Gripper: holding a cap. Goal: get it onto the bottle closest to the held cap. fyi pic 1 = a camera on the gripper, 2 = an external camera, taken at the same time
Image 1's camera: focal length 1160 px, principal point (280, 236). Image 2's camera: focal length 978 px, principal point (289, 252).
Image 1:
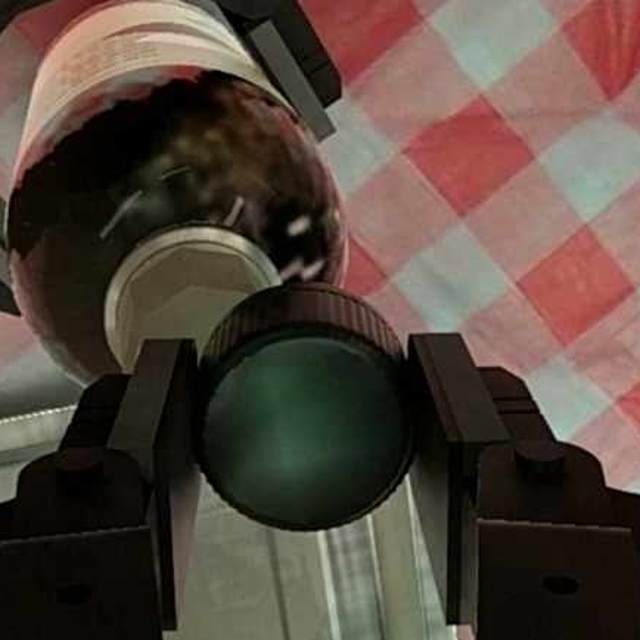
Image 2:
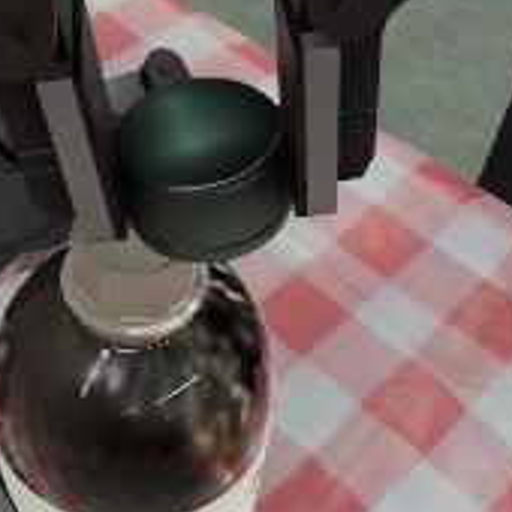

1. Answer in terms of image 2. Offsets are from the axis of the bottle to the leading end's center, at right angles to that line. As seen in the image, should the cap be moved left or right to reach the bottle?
Left
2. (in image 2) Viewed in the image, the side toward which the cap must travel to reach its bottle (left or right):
Left
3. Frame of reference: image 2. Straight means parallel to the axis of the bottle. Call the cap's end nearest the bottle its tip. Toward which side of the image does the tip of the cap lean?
Right
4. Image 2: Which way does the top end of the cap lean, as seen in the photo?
Left
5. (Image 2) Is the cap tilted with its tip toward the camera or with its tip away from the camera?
It's tilted 2° with its tip toward the camera.
